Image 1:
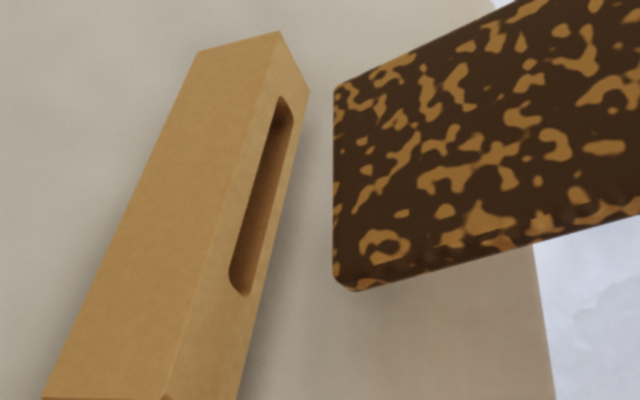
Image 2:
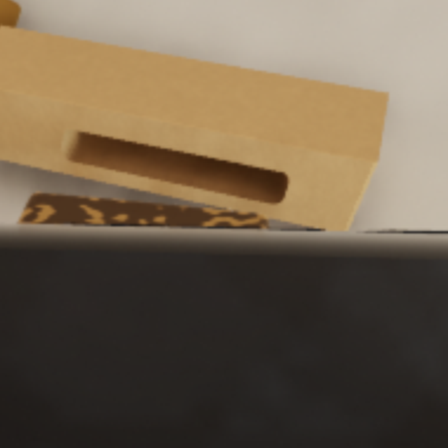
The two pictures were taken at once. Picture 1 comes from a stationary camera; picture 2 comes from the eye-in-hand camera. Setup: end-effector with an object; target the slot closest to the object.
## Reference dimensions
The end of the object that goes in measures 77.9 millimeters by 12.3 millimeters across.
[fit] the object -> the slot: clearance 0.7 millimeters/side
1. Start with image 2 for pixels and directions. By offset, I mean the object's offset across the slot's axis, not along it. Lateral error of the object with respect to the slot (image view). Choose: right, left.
Left
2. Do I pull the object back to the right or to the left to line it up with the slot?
right
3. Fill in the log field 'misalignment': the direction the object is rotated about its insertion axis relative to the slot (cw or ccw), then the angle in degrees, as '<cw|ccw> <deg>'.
ccw 4
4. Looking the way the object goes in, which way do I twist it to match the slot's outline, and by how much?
Clockwise, 4°
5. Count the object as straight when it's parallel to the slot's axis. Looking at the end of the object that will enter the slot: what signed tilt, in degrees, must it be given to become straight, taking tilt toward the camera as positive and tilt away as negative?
12°
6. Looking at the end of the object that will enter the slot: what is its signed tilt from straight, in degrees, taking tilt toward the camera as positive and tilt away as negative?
-12°
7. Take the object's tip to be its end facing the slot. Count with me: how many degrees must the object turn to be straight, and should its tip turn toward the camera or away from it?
12 degrees, toward the camera.
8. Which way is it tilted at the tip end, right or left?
left
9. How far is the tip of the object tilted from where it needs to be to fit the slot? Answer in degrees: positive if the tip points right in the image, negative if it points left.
-4°
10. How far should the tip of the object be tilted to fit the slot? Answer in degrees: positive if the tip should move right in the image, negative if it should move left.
+4°
